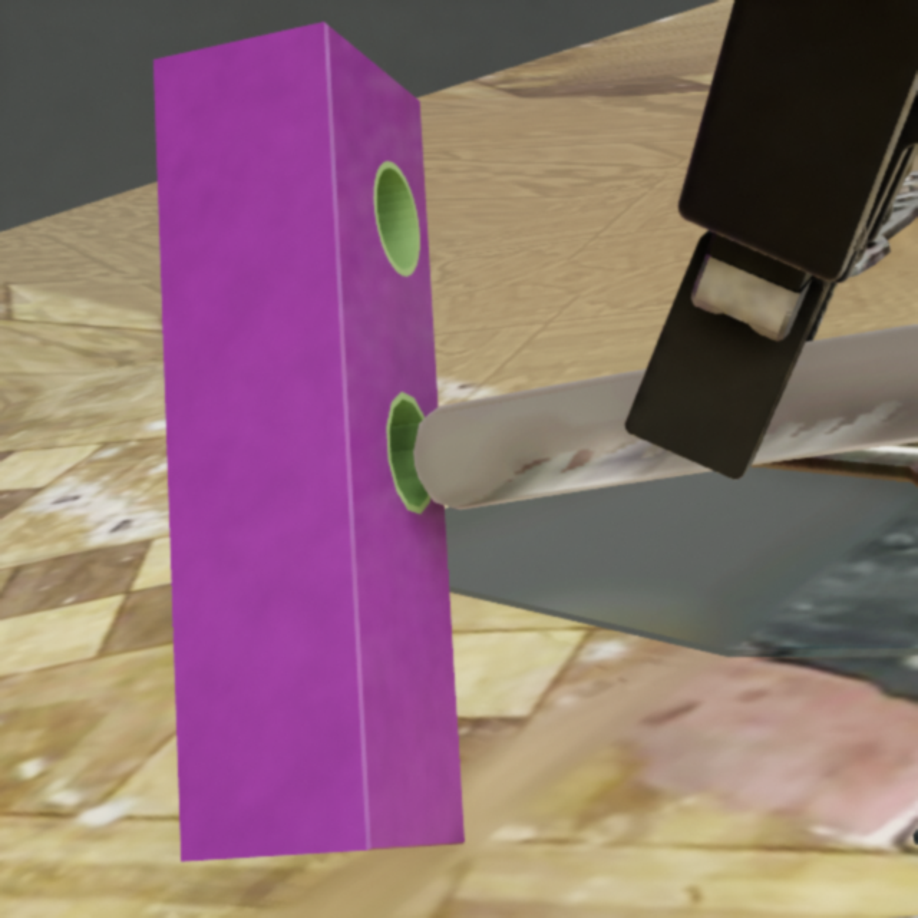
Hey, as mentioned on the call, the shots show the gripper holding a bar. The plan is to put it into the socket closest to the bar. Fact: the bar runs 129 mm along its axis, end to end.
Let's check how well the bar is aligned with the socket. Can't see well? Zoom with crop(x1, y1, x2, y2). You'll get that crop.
crop(300, 270, 670, 640)
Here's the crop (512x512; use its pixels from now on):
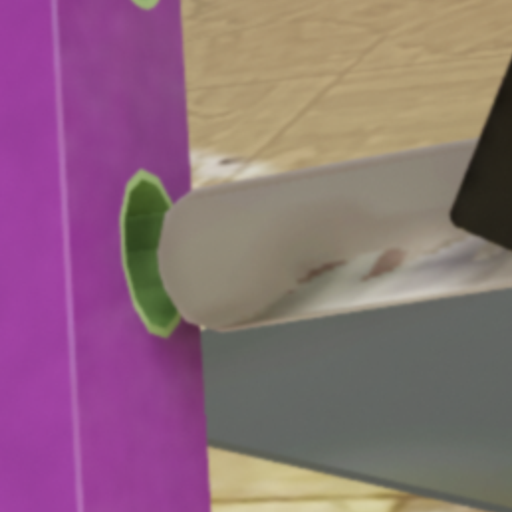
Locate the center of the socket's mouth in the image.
(153, 253)
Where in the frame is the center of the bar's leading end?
(168, 265)
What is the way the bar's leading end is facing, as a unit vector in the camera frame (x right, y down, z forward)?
[-0.90, 0.14, 0.41]
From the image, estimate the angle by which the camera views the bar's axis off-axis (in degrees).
65°
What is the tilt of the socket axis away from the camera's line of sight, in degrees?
68°
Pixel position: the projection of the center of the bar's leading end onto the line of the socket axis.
(175, 250)
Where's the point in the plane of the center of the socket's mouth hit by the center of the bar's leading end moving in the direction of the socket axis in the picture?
(147, 268)
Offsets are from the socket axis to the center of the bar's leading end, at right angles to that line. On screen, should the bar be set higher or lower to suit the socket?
higher
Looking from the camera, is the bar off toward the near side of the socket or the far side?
Near side
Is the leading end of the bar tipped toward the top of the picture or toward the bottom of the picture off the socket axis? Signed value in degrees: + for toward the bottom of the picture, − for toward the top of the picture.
+1
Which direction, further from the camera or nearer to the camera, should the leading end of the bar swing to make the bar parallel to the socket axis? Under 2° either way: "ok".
Nearer
